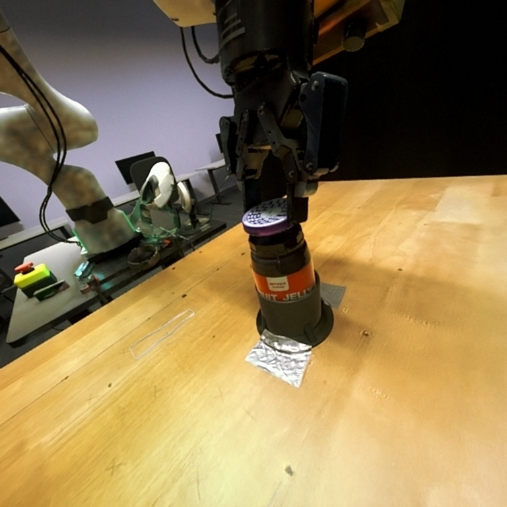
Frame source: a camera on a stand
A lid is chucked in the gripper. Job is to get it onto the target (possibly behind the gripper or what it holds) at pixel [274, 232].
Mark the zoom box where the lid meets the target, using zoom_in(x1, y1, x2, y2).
zoom_in(220, 160, 340, 280)
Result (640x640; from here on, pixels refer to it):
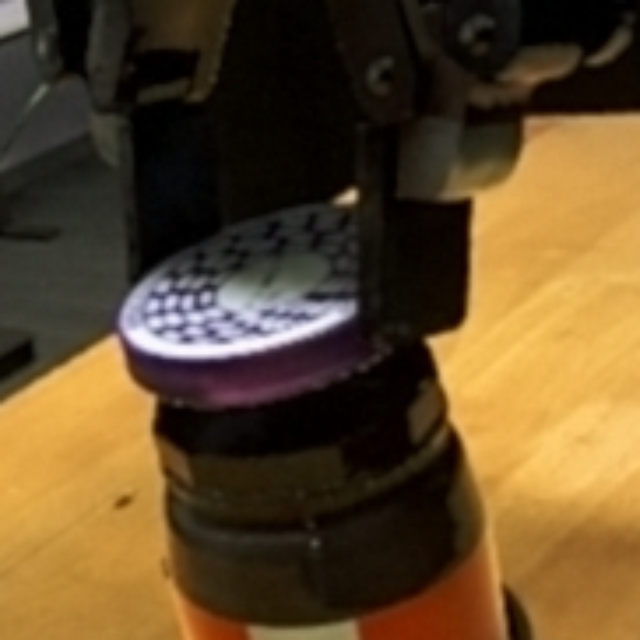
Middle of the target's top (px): (291, 386)
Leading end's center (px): (282, 314)
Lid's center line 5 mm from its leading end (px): (276, 292)
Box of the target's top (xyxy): [152, 324, 438, 460]
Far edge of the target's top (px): (280, 331)
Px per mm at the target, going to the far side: 2.0
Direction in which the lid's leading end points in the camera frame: [0.31, 0.79, 0.52]
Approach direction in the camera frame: [0.24, 0.84, 0.48]
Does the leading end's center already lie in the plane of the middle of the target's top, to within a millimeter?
No
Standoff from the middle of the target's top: 15 mm
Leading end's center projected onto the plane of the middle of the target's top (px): (296, 378)
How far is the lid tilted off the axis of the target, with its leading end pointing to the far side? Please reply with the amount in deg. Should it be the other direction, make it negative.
3
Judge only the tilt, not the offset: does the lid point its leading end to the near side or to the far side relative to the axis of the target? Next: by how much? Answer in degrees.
Far side, 3°
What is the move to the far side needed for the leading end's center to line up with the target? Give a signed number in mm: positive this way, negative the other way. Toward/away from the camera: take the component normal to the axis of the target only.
-3
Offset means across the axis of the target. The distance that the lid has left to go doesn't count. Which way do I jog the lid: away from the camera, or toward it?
toward
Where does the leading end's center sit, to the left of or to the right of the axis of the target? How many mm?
Right, 1 mm
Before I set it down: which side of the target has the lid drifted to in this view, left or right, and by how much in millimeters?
Right, 1 millimeter
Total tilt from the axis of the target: 5°
